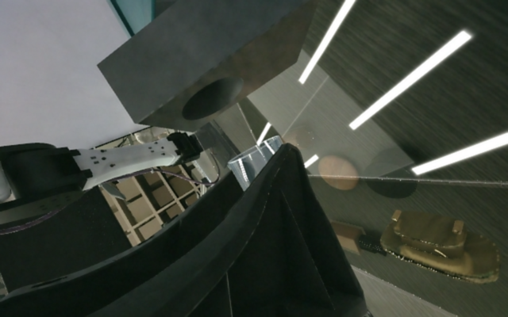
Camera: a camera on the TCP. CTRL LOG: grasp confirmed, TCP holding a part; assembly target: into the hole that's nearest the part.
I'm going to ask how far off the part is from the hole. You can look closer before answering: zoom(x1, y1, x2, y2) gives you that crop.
zoom(130, 20, 310, 200)
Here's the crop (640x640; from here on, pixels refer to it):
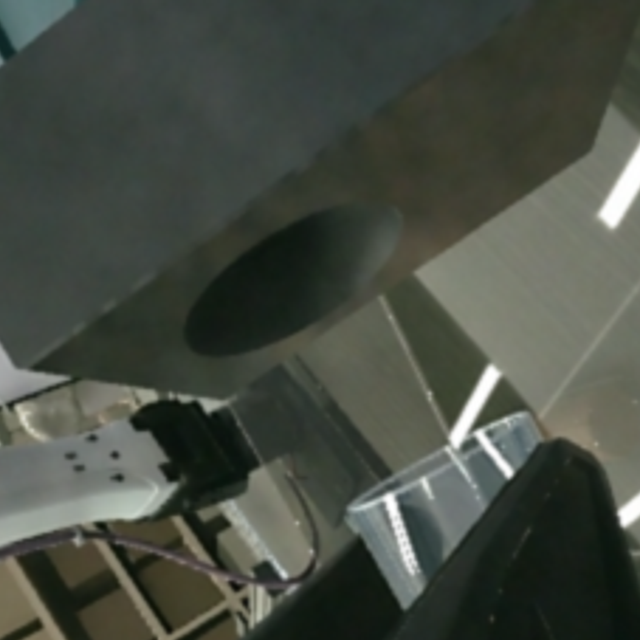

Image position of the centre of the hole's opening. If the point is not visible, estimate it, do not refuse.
[298, 286]

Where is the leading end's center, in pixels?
[436, 458]

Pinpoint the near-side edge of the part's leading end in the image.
[442, 466]

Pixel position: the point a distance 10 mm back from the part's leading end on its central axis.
[461, 505]

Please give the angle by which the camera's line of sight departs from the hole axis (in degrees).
69°

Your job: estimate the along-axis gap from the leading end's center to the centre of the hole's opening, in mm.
37 mm

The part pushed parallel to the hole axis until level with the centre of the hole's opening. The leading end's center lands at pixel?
[330, 291]

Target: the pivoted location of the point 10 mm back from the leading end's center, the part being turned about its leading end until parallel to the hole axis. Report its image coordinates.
[464, 503]

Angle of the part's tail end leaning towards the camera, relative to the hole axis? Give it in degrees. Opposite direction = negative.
-6

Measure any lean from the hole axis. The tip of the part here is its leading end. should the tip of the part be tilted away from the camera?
yes

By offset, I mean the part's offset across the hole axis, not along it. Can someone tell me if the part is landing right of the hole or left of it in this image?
It's landing right of it.

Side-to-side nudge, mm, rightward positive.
-4 mm

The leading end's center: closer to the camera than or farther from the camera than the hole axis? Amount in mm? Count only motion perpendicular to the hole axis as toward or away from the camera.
farther, 10 mm

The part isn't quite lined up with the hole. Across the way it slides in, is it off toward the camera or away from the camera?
away

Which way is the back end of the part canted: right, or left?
It's canted left.

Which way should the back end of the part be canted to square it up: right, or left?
It should be canted right.
